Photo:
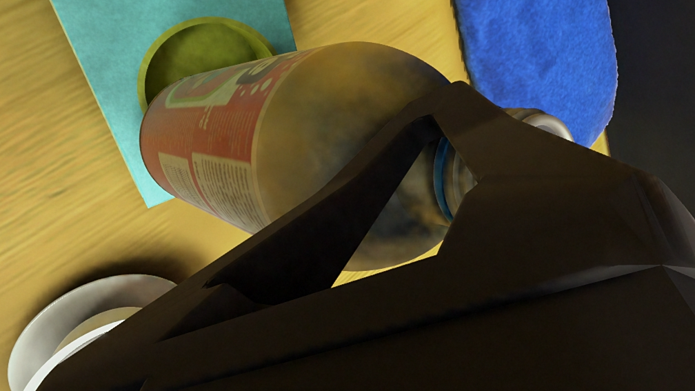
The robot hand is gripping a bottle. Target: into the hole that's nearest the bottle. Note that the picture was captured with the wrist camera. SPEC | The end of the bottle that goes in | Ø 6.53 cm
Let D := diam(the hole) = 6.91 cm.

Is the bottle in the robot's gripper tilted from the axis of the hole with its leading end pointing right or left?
left

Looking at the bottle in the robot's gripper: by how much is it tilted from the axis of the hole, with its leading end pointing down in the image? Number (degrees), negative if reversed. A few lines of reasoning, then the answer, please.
Leading end at (214, 139)
50 mm back along its center line: (253, 143)
If it were straight, that would be at (248, 168)
The difference has a component of 22.1 px up in the image
At about 2.25 px/mm, that's 22.1 / 2.25 = 9.8 mm
Its rear end leans asin(9.8 / 50) = 11° that way, so its leading end points down in the image
Answer: +11

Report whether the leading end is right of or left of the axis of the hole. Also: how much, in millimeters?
left, 12.1 mm

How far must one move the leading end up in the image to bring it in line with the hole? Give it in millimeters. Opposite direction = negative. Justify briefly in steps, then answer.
Leading end at (214, 139), hole at (218, 88)
Gap along the axis ≈ 25.3 mm
Pushed straight in, it lands at (200, 127)
Its miss has a component of 35.6 px down in the image
Scale that way ≈ 1.83 px/mm
Offset = 35.6 / 1.83 = 19.5 mm
Answer: +19.5
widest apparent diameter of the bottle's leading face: 139 px
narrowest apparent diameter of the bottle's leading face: 131 px
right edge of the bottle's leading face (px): (276, 127)
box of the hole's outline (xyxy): [144, 22, 281, 150]
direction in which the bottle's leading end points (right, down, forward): [-0.67, -0.04, 0.74]
